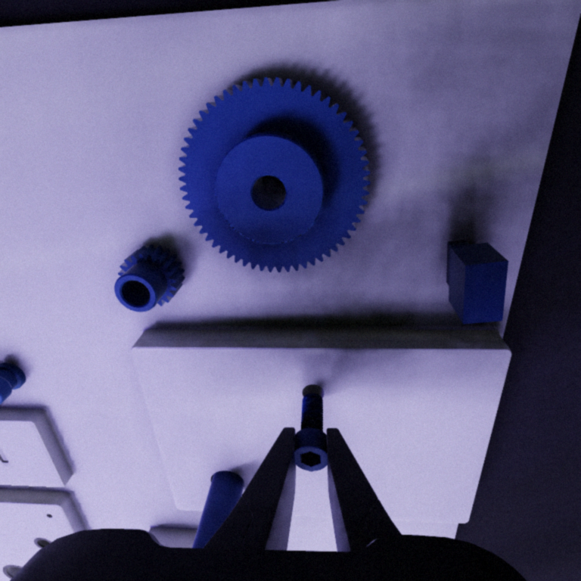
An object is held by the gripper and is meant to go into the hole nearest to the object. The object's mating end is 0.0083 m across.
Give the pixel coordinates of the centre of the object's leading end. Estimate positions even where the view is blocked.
(312, 399)
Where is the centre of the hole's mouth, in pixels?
(313, 393)
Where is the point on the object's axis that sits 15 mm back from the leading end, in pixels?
(311, 428)
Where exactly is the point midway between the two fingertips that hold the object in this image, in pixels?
(308, 438)
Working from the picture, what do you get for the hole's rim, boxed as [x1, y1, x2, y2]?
[302, 384, 324, 401]
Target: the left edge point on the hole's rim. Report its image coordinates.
(302, 392)
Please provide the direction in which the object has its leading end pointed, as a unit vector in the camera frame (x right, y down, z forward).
[0.08, -0.46, 0.89]
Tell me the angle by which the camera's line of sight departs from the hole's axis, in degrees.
42
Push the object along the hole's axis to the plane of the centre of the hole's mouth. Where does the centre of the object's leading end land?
(312, 393)
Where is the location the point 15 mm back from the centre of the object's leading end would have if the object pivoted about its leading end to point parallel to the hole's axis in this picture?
(311, 428)
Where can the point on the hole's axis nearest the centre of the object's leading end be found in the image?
(313, 399)
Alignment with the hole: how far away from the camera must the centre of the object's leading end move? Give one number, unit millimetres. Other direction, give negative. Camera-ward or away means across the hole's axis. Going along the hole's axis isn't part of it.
0.0
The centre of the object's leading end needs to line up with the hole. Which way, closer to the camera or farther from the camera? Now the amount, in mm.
0.0 mm
